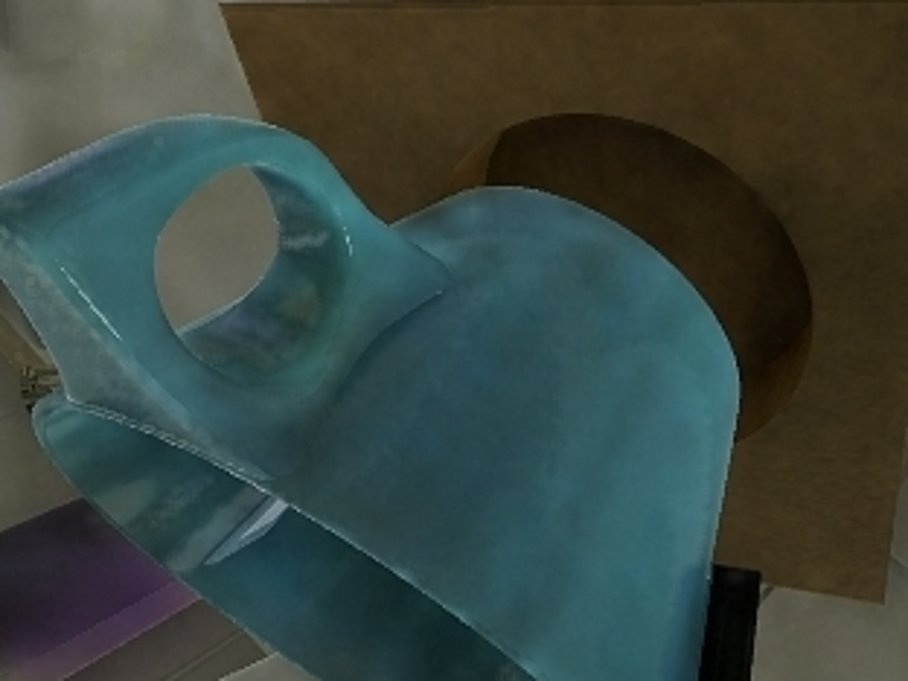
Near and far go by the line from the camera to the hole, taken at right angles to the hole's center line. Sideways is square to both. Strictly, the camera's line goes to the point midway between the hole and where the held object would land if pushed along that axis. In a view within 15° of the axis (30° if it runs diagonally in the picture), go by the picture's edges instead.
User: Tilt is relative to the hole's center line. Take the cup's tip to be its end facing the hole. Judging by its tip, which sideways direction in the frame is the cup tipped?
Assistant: Right

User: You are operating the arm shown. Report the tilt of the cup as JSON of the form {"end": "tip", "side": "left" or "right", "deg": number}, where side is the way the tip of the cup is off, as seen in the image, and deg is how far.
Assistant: {"end": "tip", "side": "right", "deg": 4}

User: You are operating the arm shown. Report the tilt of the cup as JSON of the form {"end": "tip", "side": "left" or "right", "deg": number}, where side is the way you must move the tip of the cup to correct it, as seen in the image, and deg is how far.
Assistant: {"end": "tip", "side": "left", "deg": 4}

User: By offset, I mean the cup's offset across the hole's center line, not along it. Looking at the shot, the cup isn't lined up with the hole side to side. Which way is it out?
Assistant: Left

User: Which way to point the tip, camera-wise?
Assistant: Away from the camera.

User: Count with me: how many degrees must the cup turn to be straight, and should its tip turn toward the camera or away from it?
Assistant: 14 degrees, away from the camera.

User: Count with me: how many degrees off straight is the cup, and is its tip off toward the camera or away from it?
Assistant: 14 degrees, toward the camera.
